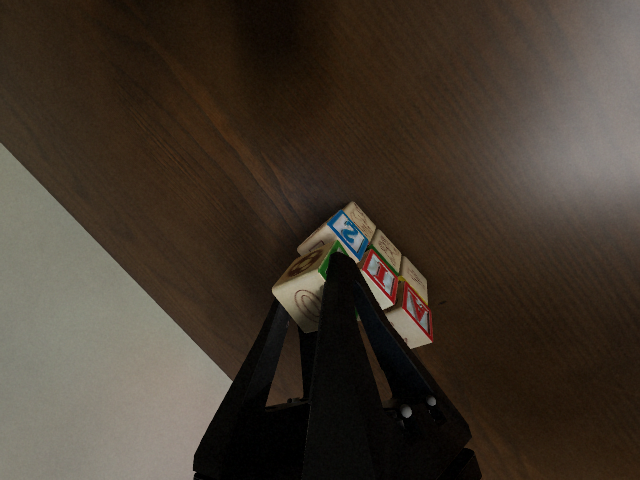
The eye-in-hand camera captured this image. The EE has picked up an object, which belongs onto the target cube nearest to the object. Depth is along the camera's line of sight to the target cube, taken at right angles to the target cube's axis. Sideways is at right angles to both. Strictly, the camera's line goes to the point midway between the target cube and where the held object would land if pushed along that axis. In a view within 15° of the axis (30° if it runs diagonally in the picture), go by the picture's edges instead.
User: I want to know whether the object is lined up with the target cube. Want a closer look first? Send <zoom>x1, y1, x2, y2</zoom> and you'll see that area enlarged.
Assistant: <zoom>270, 160, 420, 310</zoom>
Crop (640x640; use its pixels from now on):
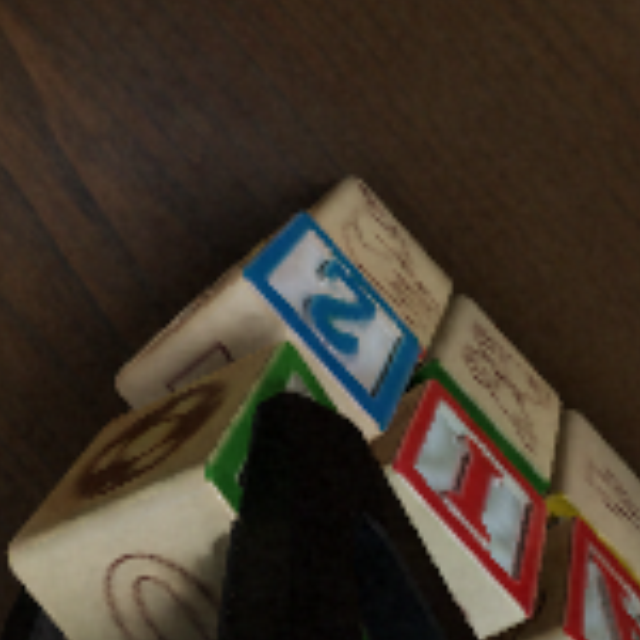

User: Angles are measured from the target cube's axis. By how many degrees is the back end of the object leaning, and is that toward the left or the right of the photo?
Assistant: 3°, toward the right.

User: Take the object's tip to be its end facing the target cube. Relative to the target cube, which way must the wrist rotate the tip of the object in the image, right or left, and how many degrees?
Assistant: Right, 3 degrees

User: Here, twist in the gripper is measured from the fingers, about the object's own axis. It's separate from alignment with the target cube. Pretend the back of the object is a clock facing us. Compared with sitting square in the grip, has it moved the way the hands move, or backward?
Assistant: It has moved the way the hands move, 2°.

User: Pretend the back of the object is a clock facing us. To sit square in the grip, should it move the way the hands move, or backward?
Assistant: It should move backward, 2°.

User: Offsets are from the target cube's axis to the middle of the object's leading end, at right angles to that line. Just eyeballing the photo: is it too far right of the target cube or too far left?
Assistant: It's too far right.

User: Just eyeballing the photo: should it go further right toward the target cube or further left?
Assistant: It should go further left.

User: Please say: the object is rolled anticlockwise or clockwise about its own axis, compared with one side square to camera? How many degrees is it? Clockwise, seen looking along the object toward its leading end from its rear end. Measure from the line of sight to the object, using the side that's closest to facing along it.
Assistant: 33° clockwise

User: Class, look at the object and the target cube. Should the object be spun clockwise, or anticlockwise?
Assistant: anticlockwise

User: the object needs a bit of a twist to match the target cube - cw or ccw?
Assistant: ccw

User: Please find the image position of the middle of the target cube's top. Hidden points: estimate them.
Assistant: (239, 408)

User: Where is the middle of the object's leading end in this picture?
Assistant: (257, 467)

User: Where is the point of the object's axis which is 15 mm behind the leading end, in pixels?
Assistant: (220, 538)

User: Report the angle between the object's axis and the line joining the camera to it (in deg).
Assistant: 39

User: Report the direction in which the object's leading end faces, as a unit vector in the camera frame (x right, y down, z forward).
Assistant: [0.34, -0.45, 0.83]

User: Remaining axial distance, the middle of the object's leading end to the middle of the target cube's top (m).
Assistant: 0.0103 m

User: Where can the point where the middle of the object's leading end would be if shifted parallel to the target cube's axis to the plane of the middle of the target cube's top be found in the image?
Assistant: (281, 430)
